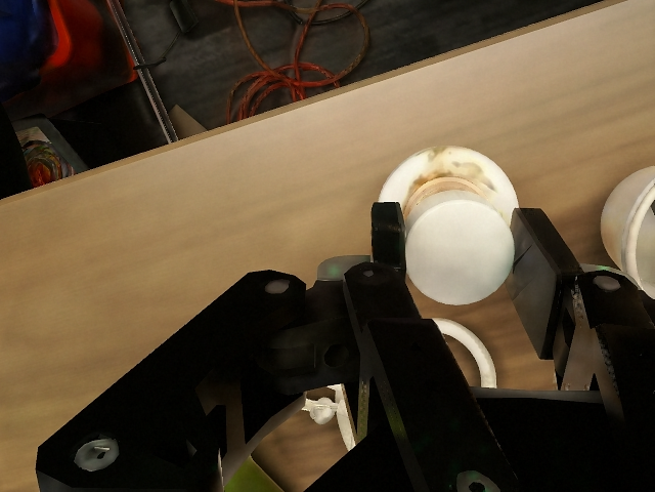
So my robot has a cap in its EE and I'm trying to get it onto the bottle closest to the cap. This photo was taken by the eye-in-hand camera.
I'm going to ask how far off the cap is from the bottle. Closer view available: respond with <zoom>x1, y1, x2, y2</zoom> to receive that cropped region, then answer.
<zoom>340, 140, 510, 310</zoom>
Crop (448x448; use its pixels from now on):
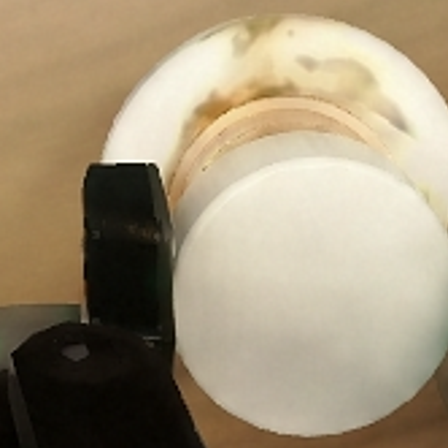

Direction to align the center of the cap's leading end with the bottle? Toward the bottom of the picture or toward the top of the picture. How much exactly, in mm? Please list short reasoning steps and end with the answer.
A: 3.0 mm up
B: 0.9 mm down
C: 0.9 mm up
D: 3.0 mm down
Leading end at [298, 269], bottle at [290, 227]
Gap along the axis ≈ 8.6 mm
Pushed straight on, it lands at [294, 257]
Its miss has a component of 29.5 px toward the bottom of the picture
Scale that way ≈ 9.82 px/mm
Offset = 29.5 / 9.82 = 3.0 mm
So: A

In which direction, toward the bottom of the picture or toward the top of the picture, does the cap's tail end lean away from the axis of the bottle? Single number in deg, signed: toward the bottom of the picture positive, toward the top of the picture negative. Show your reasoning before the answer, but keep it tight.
Leading end at [298, 269]
10 mm back along its center line: [313, 297]
If it were straight, that would be at [302, 285]
The difference has a component of 11.9 px toward the bottom of the picture
At about 10.88 px/mm, that's 11.9 / 10.88 = 1.1 mm
Its tail end leans asin(1.1 / 10) = 6° that way, so its leading end points toward the top of the picture
So: 6

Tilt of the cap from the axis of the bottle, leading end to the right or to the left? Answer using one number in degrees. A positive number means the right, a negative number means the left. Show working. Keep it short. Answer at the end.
Leading end at [298, 269]
10 mm back along its center line: [313, 297]
If it were straight, that would be at [302, 285]
The difference has a component of 11.5 px to the right
At about 11.14 px/mm, that's 11.5 / 11.14 = 1.0 mm
Its tail end leans asin(1.0 / 10) = 6° that way, so its leading end points to the left
So: -6
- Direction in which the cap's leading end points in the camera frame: [0.04, -0.26, 0.96]
